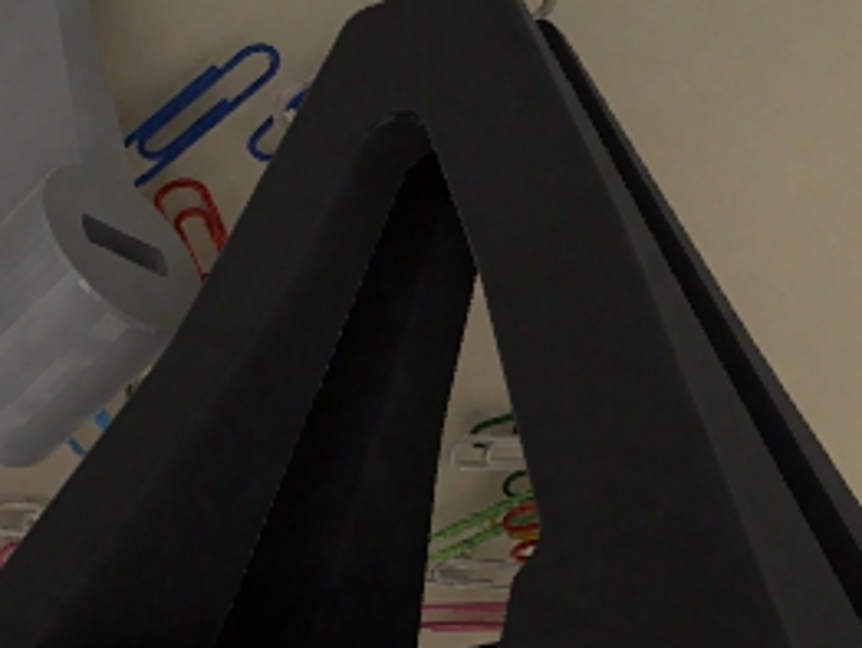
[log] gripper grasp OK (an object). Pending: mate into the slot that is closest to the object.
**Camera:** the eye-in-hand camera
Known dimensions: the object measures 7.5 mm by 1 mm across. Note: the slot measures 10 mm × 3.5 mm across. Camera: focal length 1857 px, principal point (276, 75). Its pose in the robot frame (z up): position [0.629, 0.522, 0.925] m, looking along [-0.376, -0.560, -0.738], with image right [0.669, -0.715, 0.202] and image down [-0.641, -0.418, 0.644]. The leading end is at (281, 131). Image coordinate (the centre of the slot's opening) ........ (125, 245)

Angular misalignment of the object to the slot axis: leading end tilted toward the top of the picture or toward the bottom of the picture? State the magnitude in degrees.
12 deg up

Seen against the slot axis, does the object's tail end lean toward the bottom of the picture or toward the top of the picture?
down

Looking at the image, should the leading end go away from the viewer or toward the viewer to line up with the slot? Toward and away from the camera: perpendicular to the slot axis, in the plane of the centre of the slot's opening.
toward

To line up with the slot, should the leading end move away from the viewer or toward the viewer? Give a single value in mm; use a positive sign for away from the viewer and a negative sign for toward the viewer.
-1.8

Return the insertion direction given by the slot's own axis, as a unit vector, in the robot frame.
[-1.00, 0.00, 0.00]

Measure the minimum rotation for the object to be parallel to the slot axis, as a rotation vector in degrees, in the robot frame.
[0, 7, 9]

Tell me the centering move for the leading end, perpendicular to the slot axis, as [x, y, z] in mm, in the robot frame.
[0.0, 2.8, 0.1]
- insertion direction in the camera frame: [-0.67, 0.64, 0.38]
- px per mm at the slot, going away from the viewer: 5.5
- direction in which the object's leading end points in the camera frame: [-0.80, 0.48, 0.36]

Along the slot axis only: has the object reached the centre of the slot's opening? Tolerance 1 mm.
no
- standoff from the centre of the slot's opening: 17.9 mm
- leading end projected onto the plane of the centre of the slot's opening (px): (148, 256)
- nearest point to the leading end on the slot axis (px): (258, 119)
